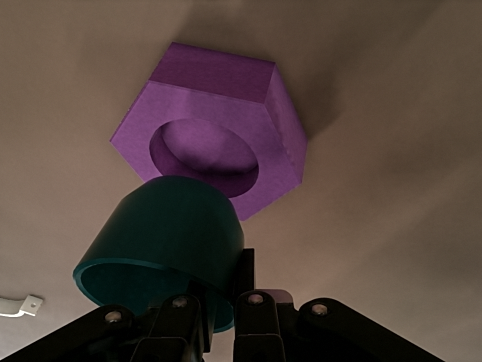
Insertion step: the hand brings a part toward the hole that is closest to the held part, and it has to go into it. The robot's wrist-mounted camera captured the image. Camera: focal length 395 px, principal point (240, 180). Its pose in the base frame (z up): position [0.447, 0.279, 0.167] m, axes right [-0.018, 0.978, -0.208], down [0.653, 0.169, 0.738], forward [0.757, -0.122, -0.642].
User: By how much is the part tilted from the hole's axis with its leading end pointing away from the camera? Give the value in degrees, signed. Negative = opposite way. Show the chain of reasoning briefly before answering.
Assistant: If it were straight, the part would be seen about 56° from end-on
It's seen about 57° from end-on
Its back end leans 57 - 56 = 1° further from the camera, so its leading end points nearer to the camera
So: -1
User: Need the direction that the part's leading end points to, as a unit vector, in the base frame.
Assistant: [-0.03, -0.03, -1.00]
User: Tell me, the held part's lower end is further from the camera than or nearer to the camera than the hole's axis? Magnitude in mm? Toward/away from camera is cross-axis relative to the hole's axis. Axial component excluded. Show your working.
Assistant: Leading end at (187, 207), hole at (203, 162)
Gap along the axis ≈ 33.8 mm
Pushed straight in, it lands at (207, 154)
Its miss has a component of 8.8 px nearer to the camera
Scale that way ≈ 1.3 px/mm
Offset = 8.8 / 1.3 = 6.8 mm
So: Nearer, 6.8 mm
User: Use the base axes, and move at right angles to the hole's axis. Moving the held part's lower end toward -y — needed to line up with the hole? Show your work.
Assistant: Move to the right ≈ -0.5 mm, along [0.29, 0.96, 0.00]
Move further from the camera ≈ 6.8 mm, along [0.96, -0.29, 0.00]
y: -0.5 × 0.96 + 6.8 × -0.29 = -2.5 mm
So: Yes
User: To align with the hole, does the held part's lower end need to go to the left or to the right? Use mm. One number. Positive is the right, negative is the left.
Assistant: -0.5
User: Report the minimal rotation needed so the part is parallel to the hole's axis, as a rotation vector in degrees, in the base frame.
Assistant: [2, -2, 0]
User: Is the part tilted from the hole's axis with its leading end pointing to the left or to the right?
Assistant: Left
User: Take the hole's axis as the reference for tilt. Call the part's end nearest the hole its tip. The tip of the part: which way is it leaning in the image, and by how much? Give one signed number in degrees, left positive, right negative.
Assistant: 2°
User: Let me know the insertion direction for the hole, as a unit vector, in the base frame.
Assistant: [0.00, 0.00, -1.00]
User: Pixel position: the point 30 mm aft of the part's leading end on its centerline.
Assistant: (168, 267)
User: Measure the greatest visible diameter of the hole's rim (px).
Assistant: 114 px
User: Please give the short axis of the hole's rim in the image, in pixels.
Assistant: 74 px
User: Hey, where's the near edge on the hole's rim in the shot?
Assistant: (218, 124)
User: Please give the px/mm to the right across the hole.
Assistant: 1.9
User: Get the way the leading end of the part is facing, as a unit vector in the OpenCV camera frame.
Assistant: [0.17, -0.76, 0.62]
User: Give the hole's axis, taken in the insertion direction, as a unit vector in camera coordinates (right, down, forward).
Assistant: [0.21, -0.74, 0.64]
